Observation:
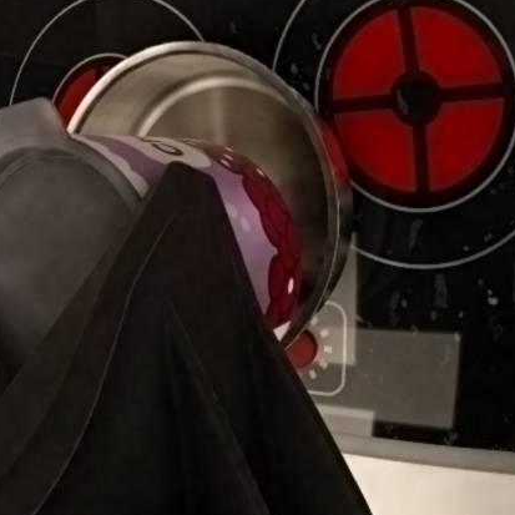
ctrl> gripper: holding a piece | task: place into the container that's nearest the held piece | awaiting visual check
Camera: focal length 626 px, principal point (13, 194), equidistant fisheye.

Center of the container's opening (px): (173, 215)
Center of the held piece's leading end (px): (189, 262)
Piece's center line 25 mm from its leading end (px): (130, 276)
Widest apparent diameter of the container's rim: 331 px
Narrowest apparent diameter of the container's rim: 272 px
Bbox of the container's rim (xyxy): [55, 49, 329, 378]
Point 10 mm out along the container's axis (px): (152, 217)
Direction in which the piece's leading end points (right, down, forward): [0.75, -0.04, 0.66]

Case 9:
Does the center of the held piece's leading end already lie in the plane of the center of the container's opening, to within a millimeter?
No
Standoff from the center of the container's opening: 9.9 mm
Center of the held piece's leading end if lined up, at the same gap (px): (153, 217)
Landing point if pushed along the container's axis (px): (209, 258)

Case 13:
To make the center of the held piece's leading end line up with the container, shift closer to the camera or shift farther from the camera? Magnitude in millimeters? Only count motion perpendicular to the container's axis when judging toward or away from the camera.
9.6 mm farther

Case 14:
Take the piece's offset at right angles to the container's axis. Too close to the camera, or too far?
Too close.

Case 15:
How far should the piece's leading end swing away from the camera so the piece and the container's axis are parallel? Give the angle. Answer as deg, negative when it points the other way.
0

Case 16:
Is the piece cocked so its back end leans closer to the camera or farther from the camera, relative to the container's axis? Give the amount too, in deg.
0 degrees
